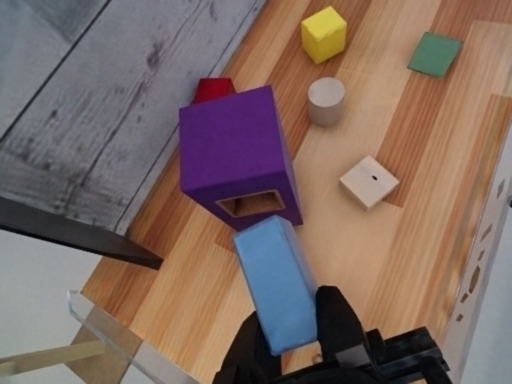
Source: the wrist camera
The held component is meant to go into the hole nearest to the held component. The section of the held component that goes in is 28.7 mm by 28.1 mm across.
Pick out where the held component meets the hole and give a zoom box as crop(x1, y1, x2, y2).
crop(120, 130, 360, 370)
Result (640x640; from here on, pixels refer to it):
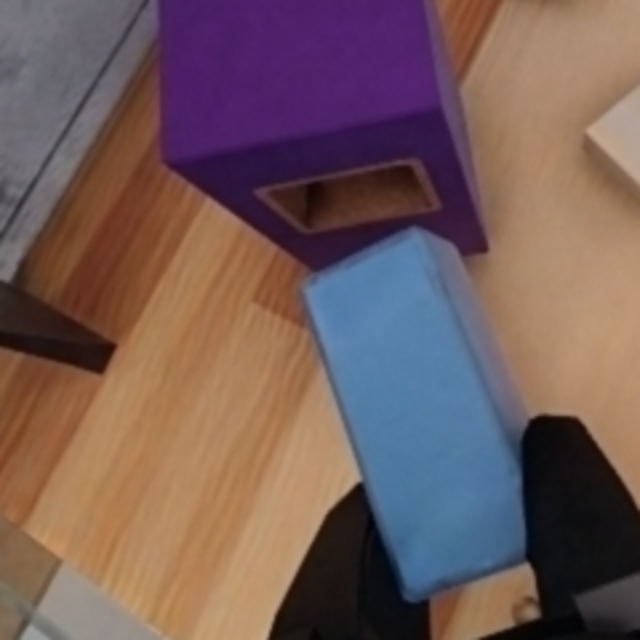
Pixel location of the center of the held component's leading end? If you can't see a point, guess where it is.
(378, 260)
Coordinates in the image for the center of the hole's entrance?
(354, 200)
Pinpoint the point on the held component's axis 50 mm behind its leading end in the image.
(473, 504)
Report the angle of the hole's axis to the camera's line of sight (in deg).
70.9°
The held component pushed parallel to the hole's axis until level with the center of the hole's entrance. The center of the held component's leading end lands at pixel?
(371, 203)
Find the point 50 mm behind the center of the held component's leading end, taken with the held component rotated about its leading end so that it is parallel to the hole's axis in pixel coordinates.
(411, 520)
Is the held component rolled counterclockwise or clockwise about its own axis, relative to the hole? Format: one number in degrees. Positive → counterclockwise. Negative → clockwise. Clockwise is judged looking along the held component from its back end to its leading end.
10.0
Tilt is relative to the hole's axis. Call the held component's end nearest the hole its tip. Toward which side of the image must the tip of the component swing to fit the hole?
Right
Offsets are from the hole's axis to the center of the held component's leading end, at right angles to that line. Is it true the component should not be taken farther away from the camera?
Yes
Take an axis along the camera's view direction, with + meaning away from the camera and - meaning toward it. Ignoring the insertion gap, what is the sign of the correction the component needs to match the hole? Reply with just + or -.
-
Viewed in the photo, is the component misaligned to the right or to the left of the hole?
Right
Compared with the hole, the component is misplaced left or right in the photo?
Right
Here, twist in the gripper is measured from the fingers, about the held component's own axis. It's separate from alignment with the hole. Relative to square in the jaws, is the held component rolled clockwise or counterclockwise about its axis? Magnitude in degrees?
counterclockwise, 1.3°
